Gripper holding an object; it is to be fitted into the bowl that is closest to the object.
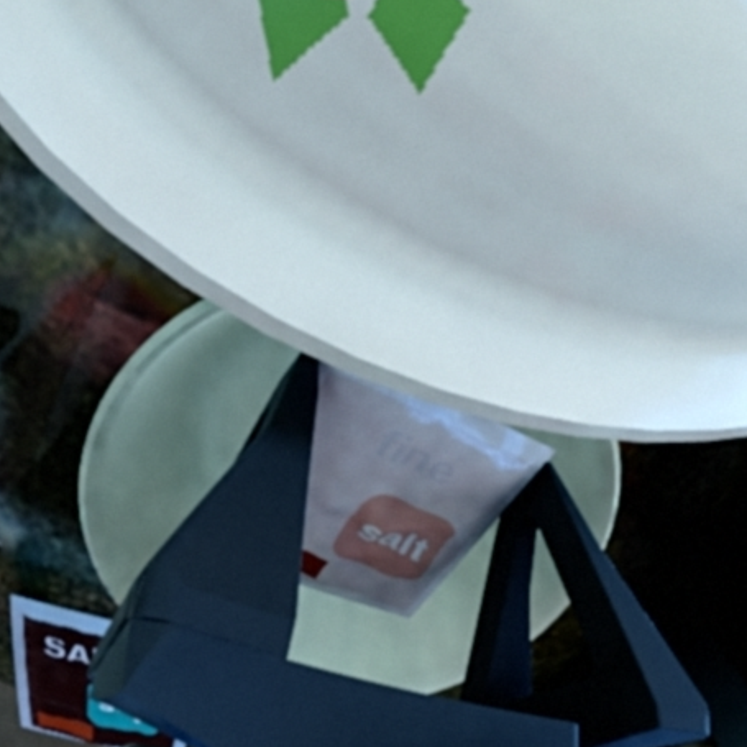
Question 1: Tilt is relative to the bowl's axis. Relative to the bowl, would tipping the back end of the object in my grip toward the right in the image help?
Yes
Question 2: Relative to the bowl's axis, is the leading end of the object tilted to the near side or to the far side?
Near side
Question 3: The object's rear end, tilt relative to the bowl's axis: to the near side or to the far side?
Far side
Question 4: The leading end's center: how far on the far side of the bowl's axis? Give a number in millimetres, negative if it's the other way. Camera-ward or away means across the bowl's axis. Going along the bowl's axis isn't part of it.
-20.9
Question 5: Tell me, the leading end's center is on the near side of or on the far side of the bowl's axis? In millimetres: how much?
20.9 mm to the near side
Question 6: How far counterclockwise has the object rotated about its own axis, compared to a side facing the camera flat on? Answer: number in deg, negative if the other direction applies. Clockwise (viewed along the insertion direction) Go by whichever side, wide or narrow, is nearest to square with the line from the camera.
-33
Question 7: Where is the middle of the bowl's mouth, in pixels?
(356, 541)
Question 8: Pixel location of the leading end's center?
(372, 504)
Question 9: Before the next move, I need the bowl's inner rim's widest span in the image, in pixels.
522
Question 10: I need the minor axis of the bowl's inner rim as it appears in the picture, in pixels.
423
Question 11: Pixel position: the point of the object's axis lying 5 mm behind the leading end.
(374, 518)
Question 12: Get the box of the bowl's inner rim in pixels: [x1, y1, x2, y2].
[89, 276, 611, 703]
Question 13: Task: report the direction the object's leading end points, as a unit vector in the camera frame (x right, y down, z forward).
[-0.14, -0.60, 0.79]
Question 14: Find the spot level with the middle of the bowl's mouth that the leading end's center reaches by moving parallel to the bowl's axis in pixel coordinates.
(368, 478)
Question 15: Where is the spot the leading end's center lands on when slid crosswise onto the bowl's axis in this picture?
(359, 568)
